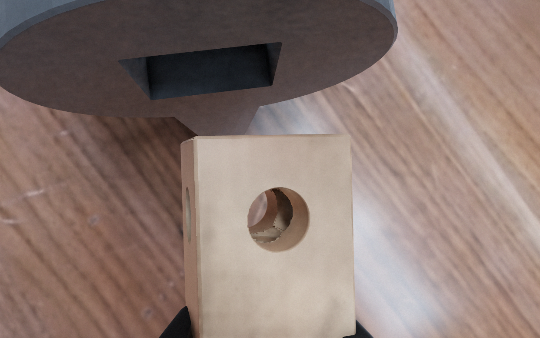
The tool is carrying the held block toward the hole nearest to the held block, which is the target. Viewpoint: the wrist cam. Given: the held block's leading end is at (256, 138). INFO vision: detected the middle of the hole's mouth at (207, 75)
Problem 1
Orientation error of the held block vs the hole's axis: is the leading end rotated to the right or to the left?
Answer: Right
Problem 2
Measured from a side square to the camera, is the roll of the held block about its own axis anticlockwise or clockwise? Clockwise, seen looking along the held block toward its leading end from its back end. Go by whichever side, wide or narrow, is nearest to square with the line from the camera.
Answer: Clockwise
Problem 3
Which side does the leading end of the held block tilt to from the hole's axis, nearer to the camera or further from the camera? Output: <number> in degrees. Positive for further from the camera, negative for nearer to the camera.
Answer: -7
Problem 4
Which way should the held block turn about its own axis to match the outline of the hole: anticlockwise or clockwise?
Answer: Anticlockwise
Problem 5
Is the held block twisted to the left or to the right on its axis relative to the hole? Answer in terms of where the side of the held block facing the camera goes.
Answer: Right
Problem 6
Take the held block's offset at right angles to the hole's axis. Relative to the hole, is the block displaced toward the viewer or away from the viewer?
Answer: Toward the viewer
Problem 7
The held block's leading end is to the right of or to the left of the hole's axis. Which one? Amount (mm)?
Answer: Right, 9 mm
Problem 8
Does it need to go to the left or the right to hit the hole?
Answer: left
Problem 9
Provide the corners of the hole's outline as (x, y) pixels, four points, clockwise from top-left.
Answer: (116, 59), (282, 41), (272, 85), (151, 100)
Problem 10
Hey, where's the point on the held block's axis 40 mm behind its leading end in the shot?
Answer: (262, 326)
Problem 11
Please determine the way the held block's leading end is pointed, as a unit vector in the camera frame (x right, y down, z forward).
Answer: [-0.03, -1.00, -0.02]
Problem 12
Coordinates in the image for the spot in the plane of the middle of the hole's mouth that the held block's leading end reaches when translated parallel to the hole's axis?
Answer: (246, 64)
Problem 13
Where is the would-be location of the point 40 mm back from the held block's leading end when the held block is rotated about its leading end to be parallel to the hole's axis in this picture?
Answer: (283, 331)
